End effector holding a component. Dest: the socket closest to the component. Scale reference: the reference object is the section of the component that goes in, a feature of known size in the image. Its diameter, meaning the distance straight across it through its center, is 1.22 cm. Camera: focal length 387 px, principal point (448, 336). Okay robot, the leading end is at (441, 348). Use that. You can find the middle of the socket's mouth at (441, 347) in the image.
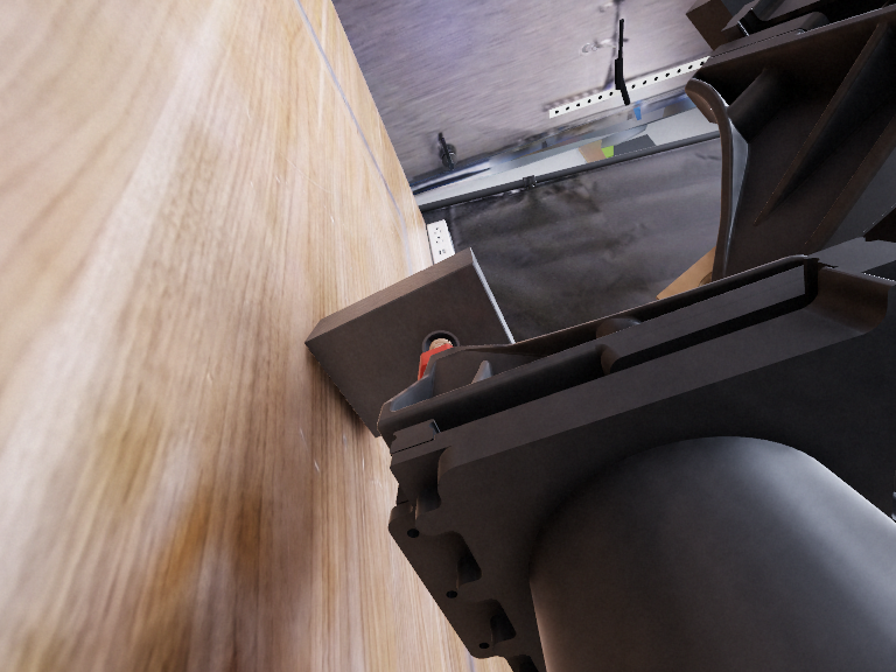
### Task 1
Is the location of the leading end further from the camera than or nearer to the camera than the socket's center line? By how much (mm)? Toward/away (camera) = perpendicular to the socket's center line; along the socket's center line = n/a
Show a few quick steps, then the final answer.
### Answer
Leading end at (441, 348), socket at (441, 347)
Gap along the axis ≈ 6.9 mm
Pushed straight in, it lands at (441, 342)
Its miss has a component of 5.3 px nearer to the camera
Scale that way ≈ 1.64 px/mm
Offset = 5.3 / 1.64 = 3.2 mm
Final answer: 3.2 mm nearer
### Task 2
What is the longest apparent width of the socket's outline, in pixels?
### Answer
33
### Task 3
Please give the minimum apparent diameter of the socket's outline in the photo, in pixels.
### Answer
29
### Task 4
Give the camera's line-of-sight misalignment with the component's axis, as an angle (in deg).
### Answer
26
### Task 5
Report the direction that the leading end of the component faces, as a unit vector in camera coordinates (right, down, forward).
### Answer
[-0.08, -0.40, 0.91]
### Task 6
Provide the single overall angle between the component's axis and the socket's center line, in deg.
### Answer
5
